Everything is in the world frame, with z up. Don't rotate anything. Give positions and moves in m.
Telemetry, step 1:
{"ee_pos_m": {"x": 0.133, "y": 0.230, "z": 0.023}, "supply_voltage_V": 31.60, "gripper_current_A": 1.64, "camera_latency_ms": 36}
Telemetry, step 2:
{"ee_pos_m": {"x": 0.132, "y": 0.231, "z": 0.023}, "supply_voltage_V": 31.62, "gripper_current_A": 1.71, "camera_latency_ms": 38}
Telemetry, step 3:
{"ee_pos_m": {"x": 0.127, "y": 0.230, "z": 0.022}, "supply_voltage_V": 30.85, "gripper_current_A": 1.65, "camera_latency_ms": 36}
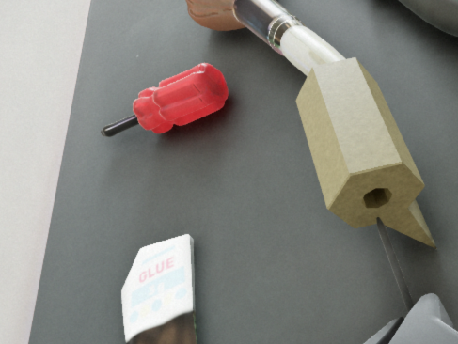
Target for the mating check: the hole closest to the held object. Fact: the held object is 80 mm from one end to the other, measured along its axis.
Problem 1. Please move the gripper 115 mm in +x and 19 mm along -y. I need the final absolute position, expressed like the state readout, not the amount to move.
{"x": 0.242, "y": 0.211, "z": 0.022}

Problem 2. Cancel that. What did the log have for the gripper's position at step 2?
{"x": 0.132, "y": 0.231, "z": 0.023}
